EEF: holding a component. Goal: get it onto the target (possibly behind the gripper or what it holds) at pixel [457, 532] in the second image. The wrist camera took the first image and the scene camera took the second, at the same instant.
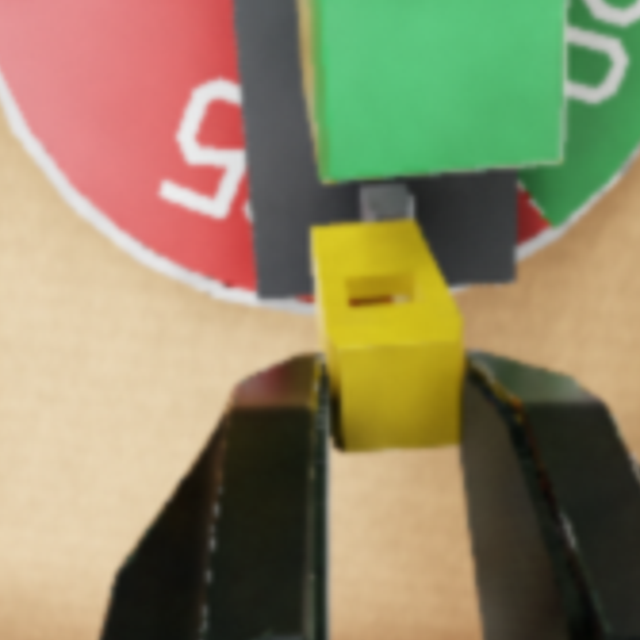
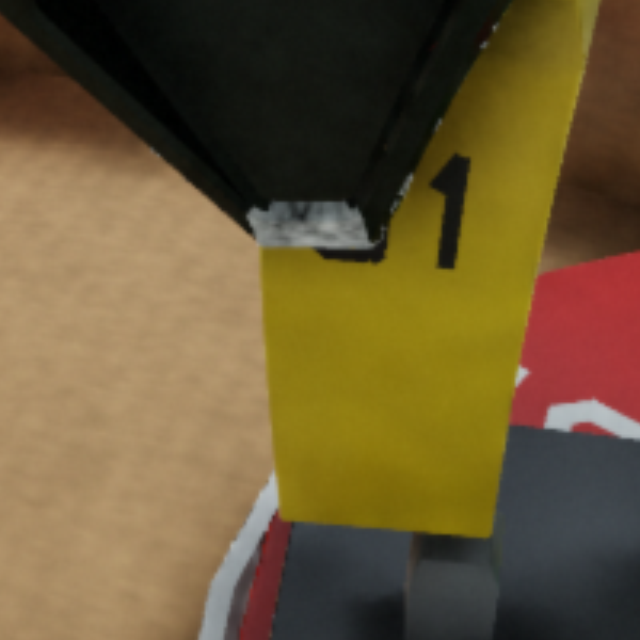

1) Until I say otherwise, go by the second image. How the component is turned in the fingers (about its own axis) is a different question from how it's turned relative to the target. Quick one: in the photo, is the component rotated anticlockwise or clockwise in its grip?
It's rotated anticlockwise in its grip.
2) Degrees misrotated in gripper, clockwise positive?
-2.2°
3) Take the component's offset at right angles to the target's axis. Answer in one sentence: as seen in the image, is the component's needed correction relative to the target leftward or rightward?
Its needed correction is rightward.
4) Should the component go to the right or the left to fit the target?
It should go to the right.
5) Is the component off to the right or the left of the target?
It's off to the left.
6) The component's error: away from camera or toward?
Away from the camera.
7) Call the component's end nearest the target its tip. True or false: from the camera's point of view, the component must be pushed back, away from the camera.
False
